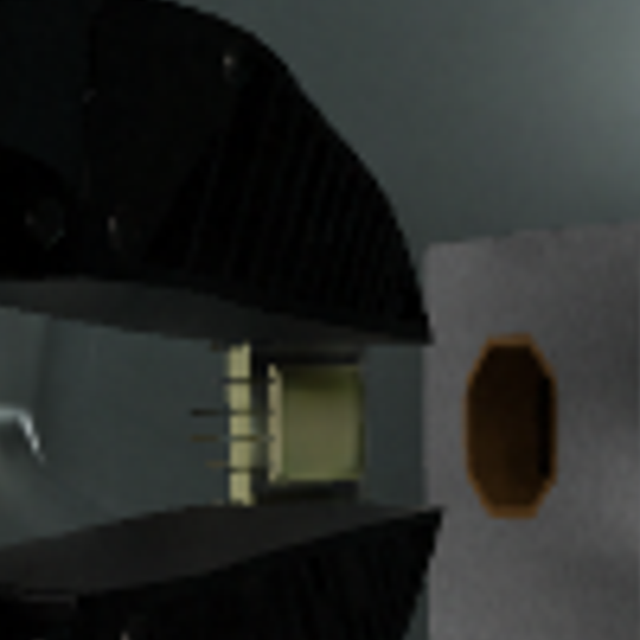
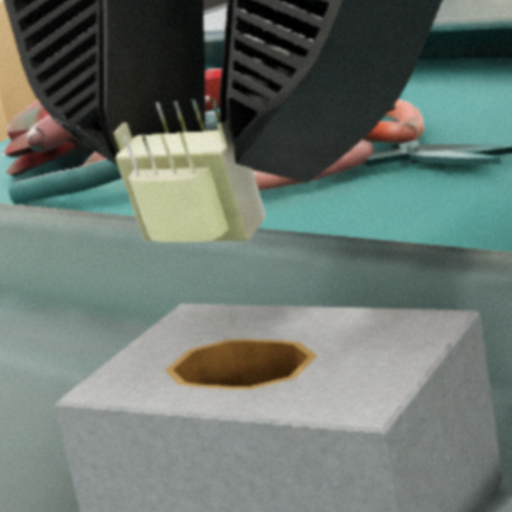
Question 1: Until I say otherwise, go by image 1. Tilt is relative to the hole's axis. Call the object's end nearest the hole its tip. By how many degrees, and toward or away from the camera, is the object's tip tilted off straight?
12.2 degrees, toward the camera.
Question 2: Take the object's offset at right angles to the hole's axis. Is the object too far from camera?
Yes
